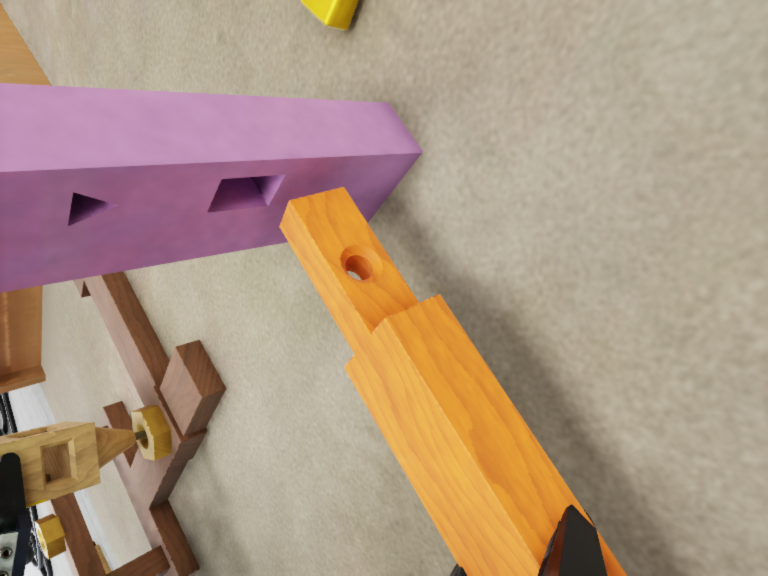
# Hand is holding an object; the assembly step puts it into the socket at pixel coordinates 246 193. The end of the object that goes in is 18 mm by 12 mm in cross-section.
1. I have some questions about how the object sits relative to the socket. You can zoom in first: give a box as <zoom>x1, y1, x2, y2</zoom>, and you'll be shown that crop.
<zoom>120, 100, 480, 460</zoom>
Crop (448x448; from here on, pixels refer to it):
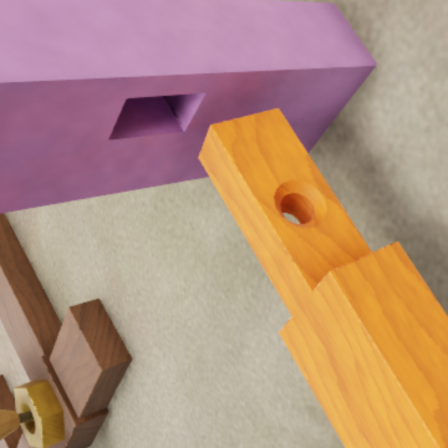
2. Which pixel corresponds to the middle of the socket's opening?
(157, 116)
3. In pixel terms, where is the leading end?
(238, 132)
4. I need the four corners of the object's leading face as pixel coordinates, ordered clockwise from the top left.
(209, 124), (279, 107), (263, 139), (197, 157)
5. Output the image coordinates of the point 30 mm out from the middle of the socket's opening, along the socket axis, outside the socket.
(223, 231)
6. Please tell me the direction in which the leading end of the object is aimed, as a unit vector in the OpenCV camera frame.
[-0.52, -0.81, 0.27]
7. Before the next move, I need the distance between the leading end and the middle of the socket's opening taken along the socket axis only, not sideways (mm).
7.1
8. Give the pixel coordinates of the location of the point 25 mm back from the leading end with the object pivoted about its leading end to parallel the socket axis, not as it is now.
(292, 222)
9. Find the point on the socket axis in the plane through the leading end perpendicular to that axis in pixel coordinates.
(172, 142)
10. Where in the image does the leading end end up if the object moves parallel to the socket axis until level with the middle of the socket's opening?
(223, 108)
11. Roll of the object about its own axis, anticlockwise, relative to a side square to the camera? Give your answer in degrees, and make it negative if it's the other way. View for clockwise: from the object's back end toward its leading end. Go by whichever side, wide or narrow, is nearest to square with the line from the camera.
-33
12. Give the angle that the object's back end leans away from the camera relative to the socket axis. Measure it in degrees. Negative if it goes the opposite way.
0
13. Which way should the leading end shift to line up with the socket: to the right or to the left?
left
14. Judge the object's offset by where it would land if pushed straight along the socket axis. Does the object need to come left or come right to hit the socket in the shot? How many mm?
Left, 13.3 mm
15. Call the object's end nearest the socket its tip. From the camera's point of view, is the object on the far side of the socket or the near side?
The far side
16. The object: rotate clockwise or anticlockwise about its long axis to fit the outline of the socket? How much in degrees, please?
10° clockwise
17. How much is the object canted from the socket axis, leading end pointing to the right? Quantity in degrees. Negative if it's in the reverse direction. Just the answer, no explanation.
-1
